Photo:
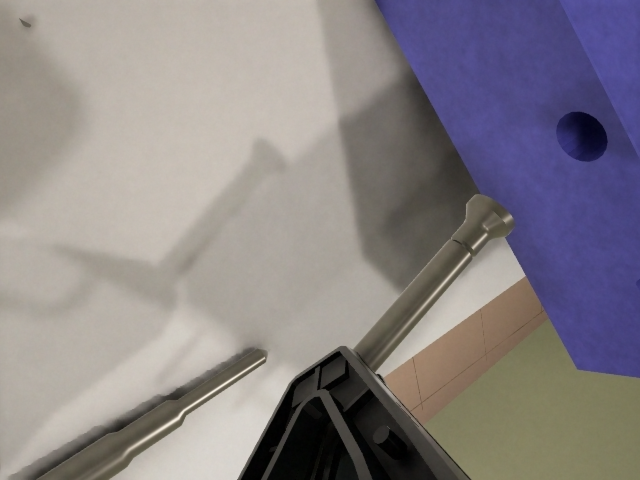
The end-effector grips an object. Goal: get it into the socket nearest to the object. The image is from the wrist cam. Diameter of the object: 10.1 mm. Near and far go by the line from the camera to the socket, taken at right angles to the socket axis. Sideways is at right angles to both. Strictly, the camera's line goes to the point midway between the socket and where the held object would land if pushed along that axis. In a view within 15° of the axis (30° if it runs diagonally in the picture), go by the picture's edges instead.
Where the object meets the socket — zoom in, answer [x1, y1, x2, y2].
[230, 30, 620, 420]
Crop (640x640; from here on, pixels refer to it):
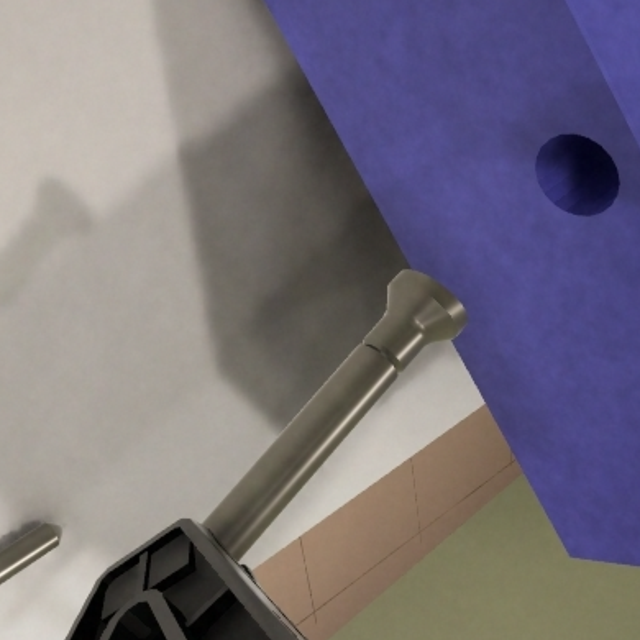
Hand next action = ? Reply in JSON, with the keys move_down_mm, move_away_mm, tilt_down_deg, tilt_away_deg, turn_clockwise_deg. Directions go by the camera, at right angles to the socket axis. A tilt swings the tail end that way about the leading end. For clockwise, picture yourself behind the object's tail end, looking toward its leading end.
{"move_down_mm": -1.4, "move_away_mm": -5.0, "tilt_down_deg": -11, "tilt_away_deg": -15, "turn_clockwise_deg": 0}
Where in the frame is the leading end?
(434, 296)
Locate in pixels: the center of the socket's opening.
(575, 175)
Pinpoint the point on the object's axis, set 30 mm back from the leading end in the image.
(274, 479)
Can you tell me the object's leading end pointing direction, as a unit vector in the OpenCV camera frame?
[0.67, -0.72, 0.16]
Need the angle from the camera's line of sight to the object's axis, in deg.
66.8°
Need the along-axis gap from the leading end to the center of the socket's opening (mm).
25 mm
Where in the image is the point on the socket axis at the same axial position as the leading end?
(449, 270)
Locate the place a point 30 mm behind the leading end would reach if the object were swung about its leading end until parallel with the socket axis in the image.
(256, 430)
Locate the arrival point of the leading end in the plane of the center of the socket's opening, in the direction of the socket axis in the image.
(557, 202)
